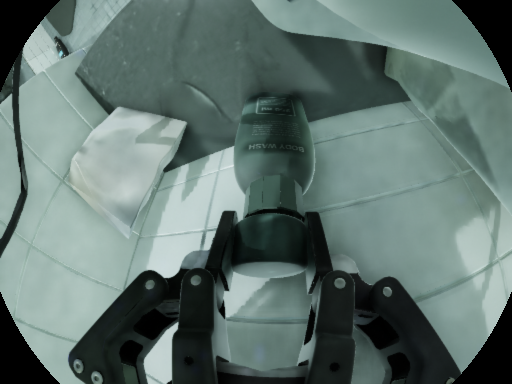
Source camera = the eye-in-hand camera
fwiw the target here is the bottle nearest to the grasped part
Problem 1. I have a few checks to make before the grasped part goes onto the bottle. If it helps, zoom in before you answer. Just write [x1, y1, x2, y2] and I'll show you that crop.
[230, 190, 340, 300]
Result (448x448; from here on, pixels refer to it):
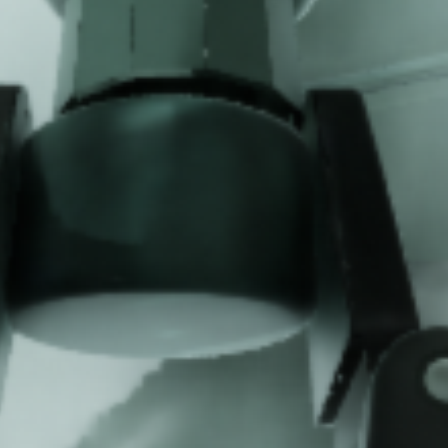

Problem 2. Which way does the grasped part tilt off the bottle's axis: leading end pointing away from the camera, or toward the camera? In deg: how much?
Away, 1 degree

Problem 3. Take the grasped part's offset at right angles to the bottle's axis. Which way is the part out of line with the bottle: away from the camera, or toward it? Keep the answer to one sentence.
It is out of line away from the camera.

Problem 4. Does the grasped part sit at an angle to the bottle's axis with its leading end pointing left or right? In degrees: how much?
0 degrees

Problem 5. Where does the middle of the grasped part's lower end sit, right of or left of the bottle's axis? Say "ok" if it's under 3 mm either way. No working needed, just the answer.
ok

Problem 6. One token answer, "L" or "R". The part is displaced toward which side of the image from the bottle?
L

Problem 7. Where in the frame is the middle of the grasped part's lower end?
x=166, y=157

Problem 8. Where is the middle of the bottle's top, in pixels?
x=178, y=136

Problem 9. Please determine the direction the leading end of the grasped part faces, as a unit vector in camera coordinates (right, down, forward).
[0.06, -0.79, 0.62]

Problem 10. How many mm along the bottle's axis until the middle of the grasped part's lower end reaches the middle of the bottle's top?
1.9 mm

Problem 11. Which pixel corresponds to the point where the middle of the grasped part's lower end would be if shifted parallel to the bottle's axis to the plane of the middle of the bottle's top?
x=166, y=145
